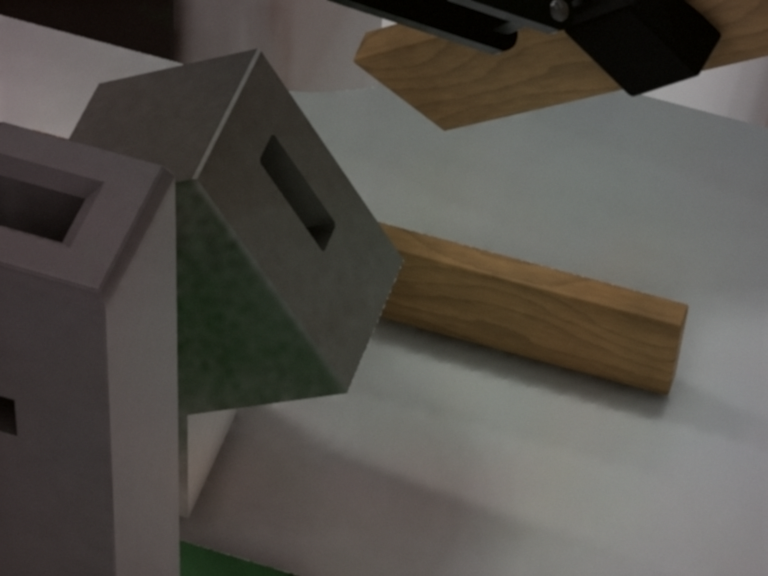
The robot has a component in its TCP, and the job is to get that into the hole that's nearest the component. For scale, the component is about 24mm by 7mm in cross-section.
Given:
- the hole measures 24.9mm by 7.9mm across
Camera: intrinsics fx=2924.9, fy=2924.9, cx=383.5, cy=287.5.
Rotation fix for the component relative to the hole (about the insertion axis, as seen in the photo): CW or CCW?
CW
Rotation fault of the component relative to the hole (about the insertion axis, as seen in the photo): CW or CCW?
CCW
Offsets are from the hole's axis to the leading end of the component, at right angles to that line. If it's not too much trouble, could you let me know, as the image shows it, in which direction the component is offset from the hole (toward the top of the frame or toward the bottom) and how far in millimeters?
Toward the top of the frame, 17 mm
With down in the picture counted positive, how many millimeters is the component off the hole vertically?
-17 mm
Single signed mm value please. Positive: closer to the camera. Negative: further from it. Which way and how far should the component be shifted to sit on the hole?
-3
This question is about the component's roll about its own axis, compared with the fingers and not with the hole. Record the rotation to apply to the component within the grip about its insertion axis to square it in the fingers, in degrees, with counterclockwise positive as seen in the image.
-9°
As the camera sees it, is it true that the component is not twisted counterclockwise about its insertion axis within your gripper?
No
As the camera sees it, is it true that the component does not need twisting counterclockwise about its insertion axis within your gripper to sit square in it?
Yes
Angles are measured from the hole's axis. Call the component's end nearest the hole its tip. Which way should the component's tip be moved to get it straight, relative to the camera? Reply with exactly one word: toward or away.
toward
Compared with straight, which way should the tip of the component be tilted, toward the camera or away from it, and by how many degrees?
Toward the camera, 20°
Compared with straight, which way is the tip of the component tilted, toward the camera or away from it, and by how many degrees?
Away from the camera, 20°
